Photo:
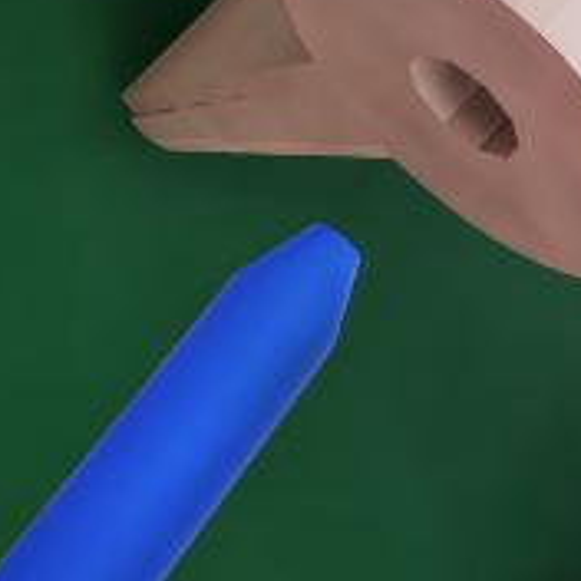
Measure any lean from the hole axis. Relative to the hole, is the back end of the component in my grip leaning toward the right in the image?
Yes

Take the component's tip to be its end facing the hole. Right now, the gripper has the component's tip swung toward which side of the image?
Left

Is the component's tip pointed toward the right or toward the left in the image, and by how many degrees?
Toward the left, 5°

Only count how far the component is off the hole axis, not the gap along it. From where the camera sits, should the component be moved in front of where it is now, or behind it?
in front

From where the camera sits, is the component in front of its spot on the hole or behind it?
behind
